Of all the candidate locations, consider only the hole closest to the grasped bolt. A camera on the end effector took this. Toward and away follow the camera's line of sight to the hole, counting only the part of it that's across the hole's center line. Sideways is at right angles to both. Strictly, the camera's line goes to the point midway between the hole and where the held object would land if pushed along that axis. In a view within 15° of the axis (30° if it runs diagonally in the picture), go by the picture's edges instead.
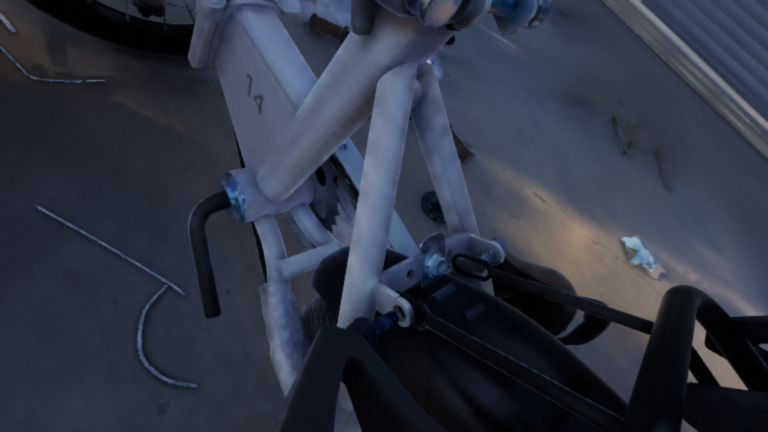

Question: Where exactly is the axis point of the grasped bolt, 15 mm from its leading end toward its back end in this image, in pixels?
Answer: (369, 330)

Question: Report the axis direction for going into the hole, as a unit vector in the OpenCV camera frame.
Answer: [0.73, -0.28, 0.62]

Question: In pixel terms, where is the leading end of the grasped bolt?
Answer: (393, 317)

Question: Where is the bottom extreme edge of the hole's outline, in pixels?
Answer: (404, 321)

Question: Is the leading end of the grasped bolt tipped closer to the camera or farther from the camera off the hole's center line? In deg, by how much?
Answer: farther, 17 deg

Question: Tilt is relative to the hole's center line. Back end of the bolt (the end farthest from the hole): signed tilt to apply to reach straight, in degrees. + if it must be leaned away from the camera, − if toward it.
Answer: 17°

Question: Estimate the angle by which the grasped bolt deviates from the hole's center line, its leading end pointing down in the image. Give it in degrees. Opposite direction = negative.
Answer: +3

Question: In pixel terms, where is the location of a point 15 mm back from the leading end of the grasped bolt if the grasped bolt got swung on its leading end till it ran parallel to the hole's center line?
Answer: (364, 336)

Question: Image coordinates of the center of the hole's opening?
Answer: (399, 313)

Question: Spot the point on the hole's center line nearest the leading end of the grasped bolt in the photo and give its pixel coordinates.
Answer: (393, 317)

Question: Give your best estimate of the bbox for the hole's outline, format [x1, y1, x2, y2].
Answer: [393, 305, 405, 321]

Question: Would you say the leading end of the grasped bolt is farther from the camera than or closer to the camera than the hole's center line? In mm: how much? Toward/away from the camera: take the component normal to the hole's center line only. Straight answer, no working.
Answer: farther, 0.2 mm
